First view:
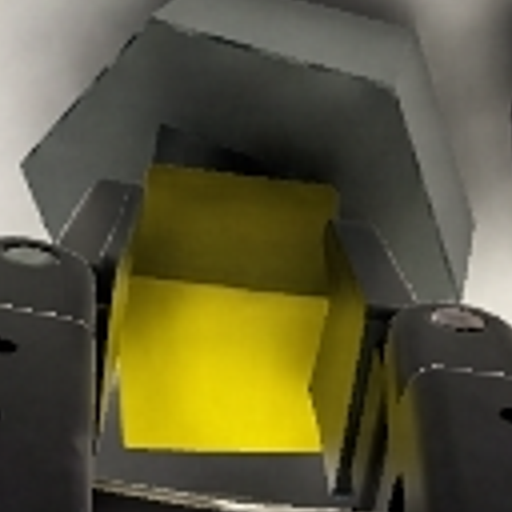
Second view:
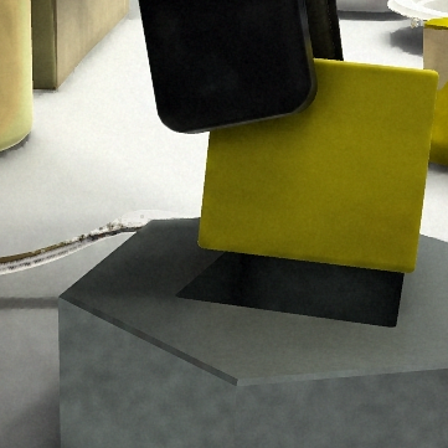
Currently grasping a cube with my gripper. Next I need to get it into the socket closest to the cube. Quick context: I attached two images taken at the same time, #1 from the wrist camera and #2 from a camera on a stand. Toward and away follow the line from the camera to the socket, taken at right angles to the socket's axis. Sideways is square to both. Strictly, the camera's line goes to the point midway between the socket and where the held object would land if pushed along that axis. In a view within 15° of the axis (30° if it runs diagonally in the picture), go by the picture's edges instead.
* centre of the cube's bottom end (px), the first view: (240, 255)
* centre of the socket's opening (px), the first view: (229, 238)
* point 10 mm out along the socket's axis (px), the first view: (209, 269)
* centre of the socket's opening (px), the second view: (303, 277)
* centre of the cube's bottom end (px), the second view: (308, 249)
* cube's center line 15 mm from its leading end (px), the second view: (319, 153)
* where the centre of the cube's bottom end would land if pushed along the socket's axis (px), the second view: (307, 271)
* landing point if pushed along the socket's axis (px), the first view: (247, 244)

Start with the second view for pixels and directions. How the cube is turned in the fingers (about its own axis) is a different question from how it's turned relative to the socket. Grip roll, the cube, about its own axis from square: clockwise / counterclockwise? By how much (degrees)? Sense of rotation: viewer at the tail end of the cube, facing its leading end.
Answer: 8 deg counterclockwise

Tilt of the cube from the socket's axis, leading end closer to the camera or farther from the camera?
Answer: closer

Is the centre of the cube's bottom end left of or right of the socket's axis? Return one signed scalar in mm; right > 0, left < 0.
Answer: 1

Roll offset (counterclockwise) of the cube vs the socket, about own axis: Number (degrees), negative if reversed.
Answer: 9

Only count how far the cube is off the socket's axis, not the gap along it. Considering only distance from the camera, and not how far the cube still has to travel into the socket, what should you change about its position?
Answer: Move it closer to the camera
